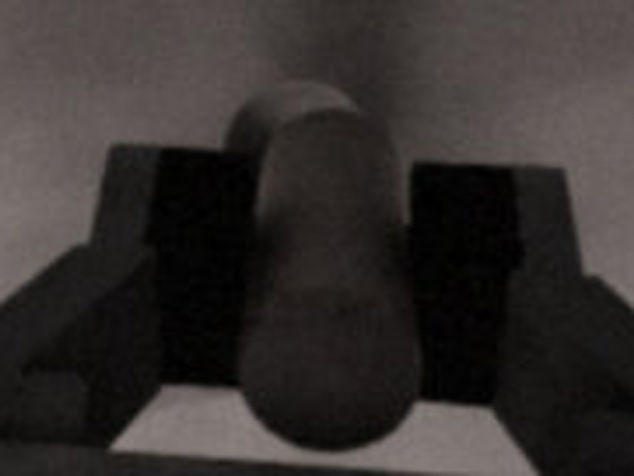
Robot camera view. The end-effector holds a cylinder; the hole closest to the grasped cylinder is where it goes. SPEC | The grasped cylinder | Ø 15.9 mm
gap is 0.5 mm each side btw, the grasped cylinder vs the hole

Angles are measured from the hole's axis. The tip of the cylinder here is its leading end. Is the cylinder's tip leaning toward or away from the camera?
It's leaning away from the camera.

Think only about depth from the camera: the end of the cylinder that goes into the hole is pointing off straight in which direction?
Away from the camera

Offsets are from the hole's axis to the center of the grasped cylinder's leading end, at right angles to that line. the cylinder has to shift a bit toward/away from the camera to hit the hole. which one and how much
toward, 1.5 mm

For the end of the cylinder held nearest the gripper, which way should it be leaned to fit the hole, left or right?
right

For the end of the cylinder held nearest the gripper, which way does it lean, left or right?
left

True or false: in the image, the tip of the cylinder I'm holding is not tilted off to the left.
True

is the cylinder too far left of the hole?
no
